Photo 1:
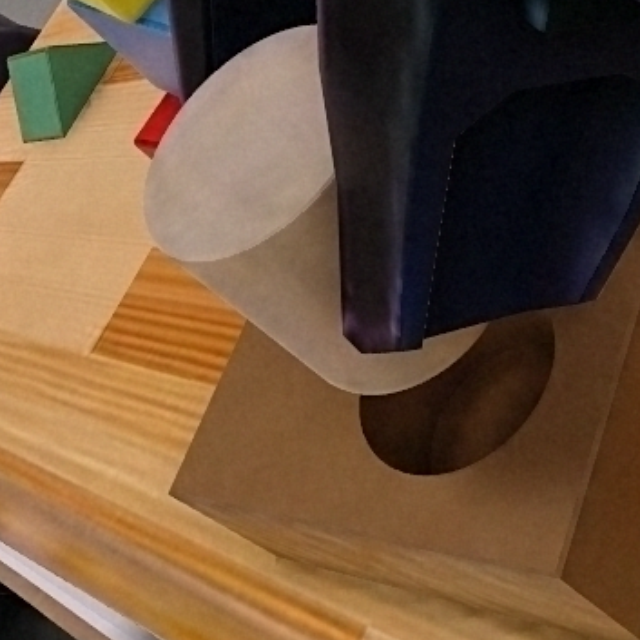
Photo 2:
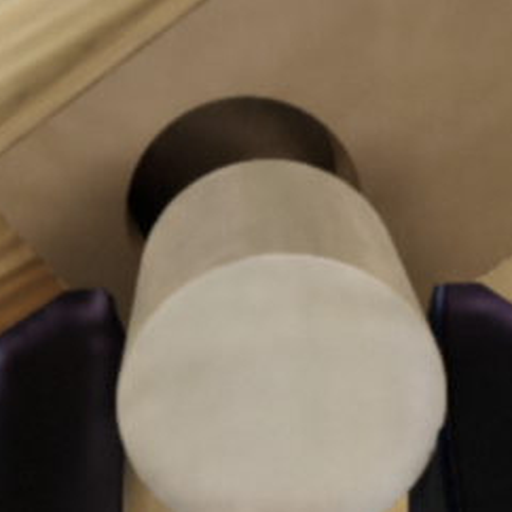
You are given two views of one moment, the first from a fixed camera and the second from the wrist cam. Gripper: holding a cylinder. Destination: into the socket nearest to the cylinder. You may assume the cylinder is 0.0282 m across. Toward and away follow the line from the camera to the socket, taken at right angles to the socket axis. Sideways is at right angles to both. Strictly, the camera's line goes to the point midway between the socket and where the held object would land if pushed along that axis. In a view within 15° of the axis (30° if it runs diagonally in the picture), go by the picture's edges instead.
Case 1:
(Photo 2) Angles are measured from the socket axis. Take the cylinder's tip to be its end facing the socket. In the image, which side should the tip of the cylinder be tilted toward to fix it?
Left
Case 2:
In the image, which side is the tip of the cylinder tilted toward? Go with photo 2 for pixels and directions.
Right
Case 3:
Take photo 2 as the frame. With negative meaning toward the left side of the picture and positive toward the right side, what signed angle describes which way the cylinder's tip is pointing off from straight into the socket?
+5°
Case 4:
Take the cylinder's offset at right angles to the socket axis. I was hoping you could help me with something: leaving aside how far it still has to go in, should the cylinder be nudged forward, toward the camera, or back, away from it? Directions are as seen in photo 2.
forward
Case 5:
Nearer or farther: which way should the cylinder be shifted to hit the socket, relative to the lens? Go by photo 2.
Nearer
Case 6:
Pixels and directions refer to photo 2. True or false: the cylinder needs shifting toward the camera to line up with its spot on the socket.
True
